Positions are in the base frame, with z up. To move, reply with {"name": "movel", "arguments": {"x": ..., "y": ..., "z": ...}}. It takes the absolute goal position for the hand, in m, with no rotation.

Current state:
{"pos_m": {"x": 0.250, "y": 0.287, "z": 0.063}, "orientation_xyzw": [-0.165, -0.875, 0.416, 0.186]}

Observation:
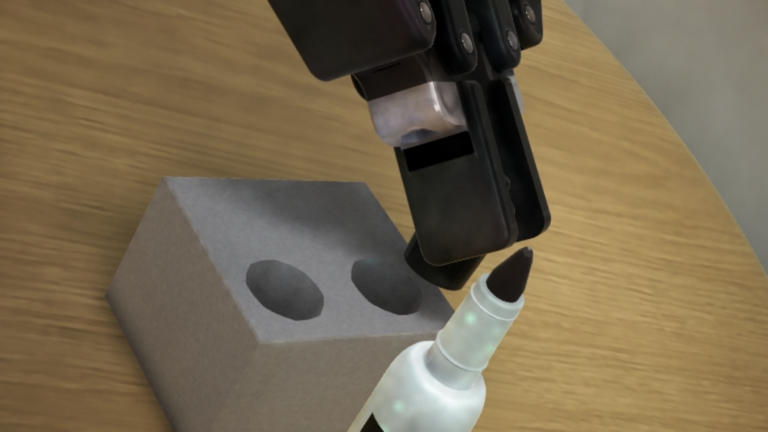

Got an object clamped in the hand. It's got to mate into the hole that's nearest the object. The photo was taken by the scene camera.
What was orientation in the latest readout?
[-0.165, -0.875, 0.416, 0.186]

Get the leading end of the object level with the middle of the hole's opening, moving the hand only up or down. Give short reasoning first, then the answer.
Now at {"x": 0.250, "y": 0.287, "z": 0.063}
Move by {"x": 0.000, "y": 0.000, "z": -0.009}
x: 0.250 + 0.000 = 0.250
y: 0.287 + 0.000 = 0.287
z: 0.063 - 0.009 = 0.054
=> {"name": "movel", "arguments": {"x": 0.250, "y": 0.287, "z": 0.054}}
